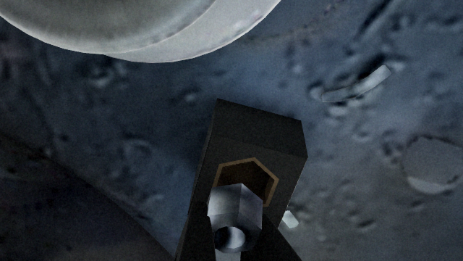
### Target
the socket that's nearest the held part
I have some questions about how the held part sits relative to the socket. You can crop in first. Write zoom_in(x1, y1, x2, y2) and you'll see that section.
zoom_in(170, 130, 300, 260)
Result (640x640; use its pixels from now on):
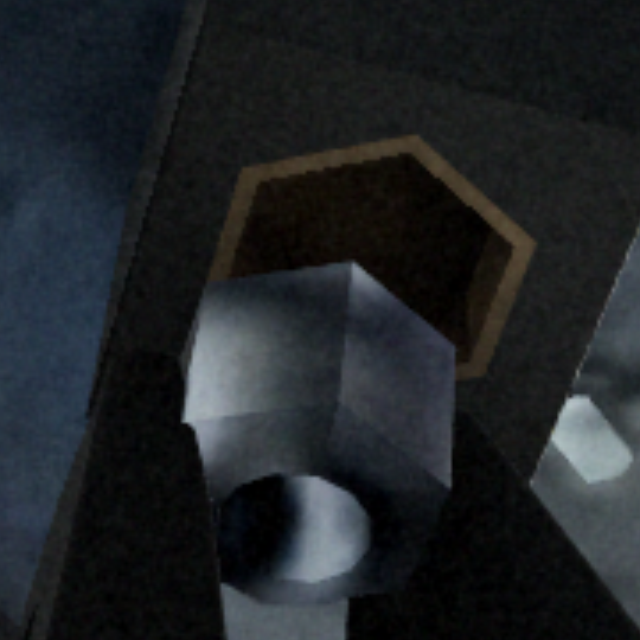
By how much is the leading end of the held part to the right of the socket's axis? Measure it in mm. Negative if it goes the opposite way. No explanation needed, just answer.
-3
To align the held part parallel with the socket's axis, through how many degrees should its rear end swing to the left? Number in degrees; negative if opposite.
-2.0
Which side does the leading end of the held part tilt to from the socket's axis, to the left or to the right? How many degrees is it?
right, 2.0 deg
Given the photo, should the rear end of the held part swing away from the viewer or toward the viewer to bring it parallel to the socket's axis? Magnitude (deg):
toward, 6.3 deg
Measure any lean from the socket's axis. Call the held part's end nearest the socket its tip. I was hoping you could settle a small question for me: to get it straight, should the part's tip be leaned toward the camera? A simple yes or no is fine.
No
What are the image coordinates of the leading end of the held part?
[312, 366]
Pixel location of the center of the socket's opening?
[366, 274]
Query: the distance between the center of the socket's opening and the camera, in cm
14.1 cm
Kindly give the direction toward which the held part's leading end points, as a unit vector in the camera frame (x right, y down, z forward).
[0.08, -0.57, 0.82]
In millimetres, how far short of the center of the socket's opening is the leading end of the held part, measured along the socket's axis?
9 mm
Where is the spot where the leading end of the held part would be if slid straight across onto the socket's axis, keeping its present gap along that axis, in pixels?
[363, 365]
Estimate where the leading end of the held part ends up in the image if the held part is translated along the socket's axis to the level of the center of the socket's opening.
[317, 274]
